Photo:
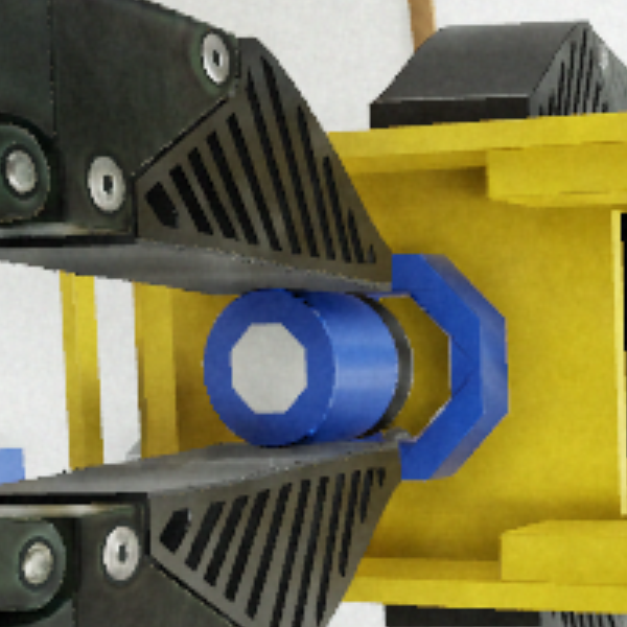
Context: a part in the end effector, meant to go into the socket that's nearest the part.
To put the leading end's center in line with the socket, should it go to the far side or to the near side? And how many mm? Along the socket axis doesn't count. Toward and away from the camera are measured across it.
far side, 3.4 mm
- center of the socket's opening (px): (380, 367)
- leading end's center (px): (358, 365)
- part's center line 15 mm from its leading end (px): (290, 367)
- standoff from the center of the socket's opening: 10.3 mm
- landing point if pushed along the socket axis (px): (399, 363)
